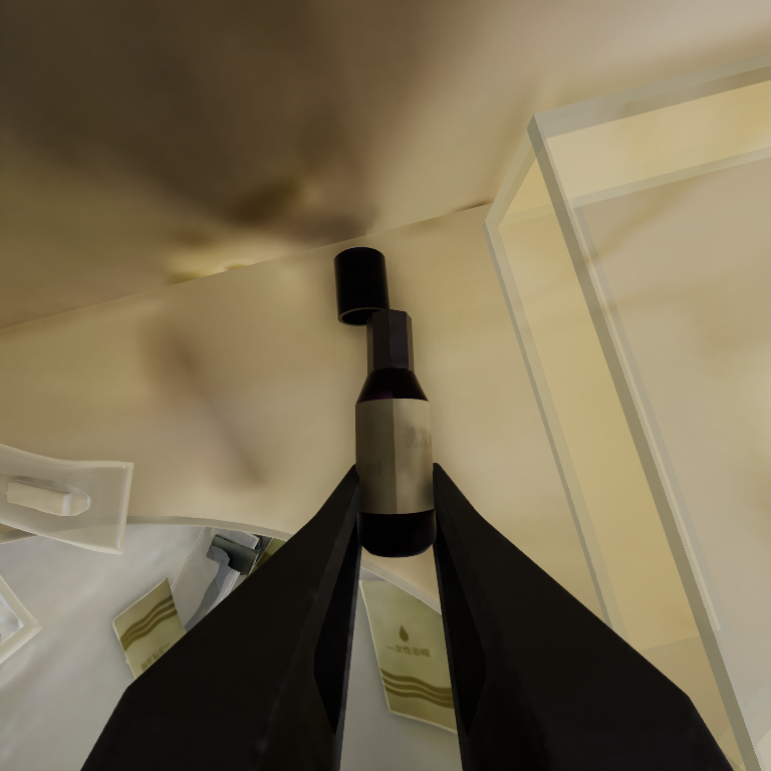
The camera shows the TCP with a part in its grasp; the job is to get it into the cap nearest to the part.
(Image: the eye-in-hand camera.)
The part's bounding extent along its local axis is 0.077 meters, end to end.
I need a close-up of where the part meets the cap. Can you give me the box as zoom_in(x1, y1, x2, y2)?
zoom_in(250, 200, 510, 460)
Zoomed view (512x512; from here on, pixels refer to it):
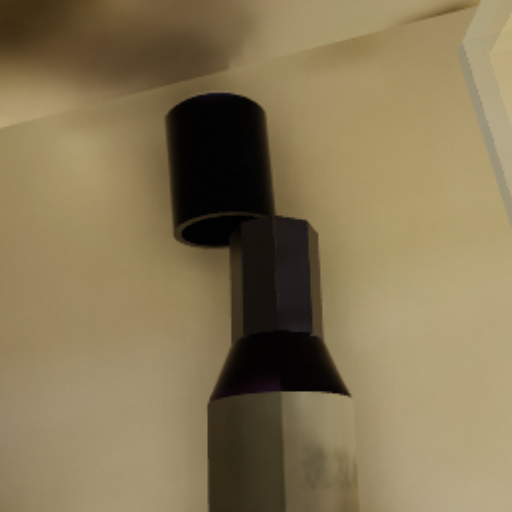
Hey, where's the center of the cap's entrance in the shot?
(226, 231)
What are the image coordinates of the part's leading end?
(273, 235)
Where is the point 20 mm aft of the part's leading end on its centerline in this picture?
(277, 338)
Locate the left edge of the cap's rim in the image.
(180, 236)
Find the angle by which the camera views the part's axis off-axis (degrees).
65
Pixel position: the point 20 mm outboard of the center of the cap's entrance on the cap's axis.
(235, 329)
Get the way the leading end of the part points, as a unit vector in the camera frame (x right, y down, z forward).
[-0.03, -0.98, 0.22]
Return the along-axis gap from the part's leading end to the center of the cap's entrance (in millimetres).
4.2
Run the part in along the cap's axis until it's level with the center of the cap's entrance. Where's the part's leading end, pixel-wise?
(271, 213)
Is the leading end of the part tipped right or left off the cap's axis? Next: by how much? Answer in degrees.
4° right
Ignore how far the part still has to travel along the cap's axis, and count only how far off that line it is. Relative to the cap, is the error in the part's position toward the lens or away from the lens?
Toward the lens
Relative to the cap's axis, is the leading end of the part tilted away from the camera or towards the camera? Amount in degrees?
6° away
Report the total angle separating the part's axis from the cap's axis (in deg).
7
